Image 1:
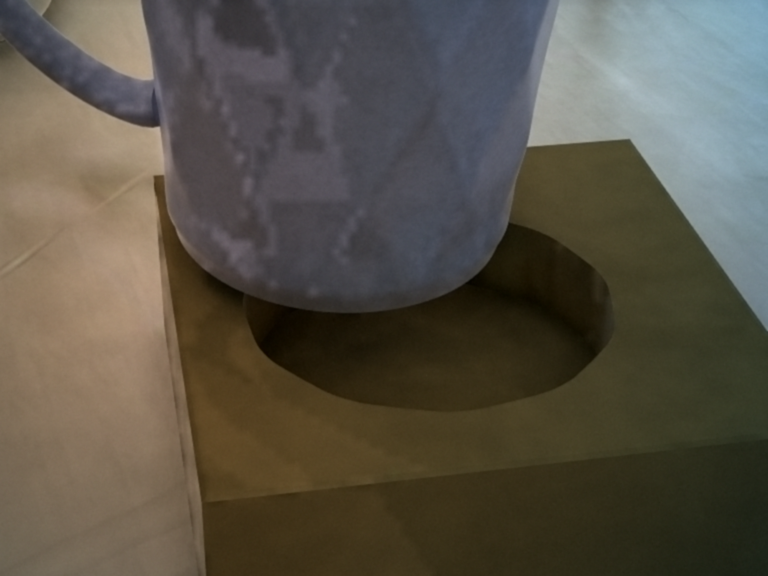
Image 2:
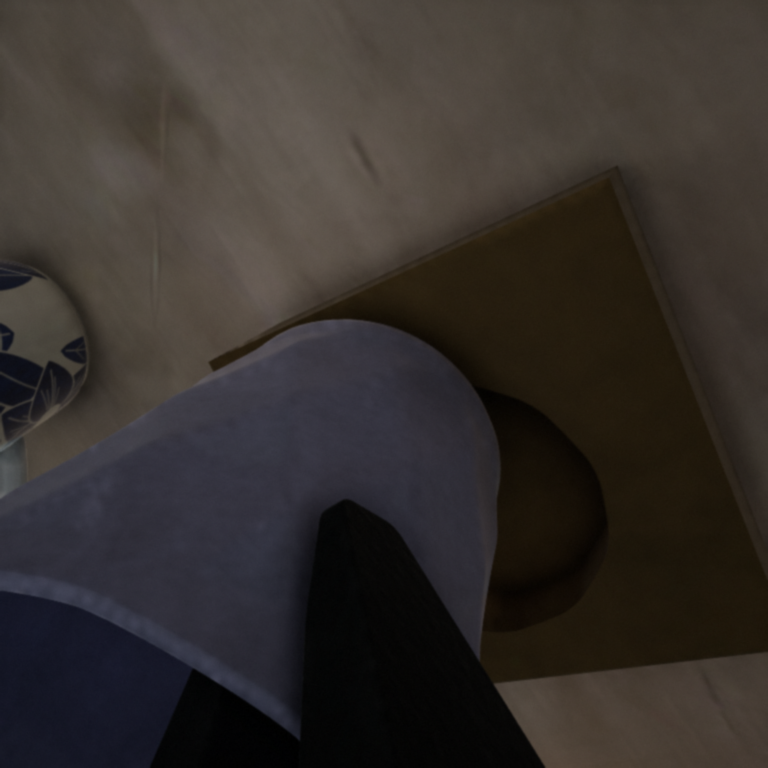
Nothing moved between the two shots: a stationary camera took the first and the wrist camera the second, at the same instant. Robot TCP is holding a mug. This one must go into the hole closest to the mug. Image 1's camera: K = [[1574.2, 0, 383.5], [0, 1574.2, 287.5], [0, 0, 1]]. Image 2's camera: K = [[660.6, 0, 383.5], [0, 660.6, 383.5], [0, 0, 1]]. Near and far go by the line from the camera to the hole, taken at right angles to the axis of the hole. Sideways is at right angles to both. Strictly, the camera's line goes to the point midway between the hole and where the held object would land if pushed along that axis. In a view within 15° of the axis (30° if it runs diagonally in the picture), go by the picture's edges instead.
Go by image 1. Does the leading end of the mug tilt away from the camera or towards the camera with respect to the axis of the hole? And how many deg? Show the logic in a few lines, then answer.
If it were straight, the mug would be seen about 61° from end-on
It's seen about 56° from end-on
Its tail end leans 61 - 56 = 5° towards the camera, so its leading end points away from the camera
So: away, 5°
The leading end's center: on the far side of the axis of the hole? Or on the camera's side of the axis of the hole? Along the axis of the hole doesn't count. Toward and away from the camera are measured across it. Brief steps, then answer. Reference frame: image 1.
Image 1: leading end at (337, 213), hole at (429, 300)
Image 2: leading end at (362, 446), hole at (459, 515)
Let g be the gap along the axis, d the offset away from image 1's camera, and s the offset to the right in image 1
s ≈ -18.7 mm
In image 1 it looks 17.4 mm out along the axis: 0.84 g + 0.54 d + 0.02 s = 17.4
In image 2 it looks -4.1 mm out along the axis: 0.57 g - 0.67 d - 0.47 s = -4.1
Solving: g = 5.7 mm, d = 24.1 mm
So: far side
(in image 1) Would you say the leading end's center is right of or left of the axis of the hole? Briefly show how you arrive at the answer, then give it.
Leading end at (337, 213), hole at (429, 300)
Gap along the axis ≈ 5.7 mm
Pushed straight in, it lands at (337, 237)
Its miss has a component of 92.0 px left
Scale that way ≈ 4.92 px/mm
Offset = 92.0 / 4.92 = 18.7 mm
So: left
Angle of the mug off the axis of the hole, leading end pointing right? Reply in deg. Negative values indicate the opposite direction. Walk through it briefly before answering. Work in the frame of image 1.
Leading end at (337, 213)
30 mm back along its center line: (345, 87)
If it were straight, that would be at (337, 81)
The difference has a component of 7.9 px right
At about 5.07 px/mm, that's 7.9 / 5.07 = 1.6 mm
Its tail end leans asin(1.6 / 30) = 3° that way, so its leading end points left
So: -3
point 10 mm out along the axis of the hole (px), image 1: (430, 257)
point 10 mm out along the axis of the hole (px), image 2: (449, 536)
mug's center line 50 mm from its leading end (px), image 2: (278, 577)
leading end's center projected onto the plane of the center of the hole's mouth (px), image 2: (370, 437)
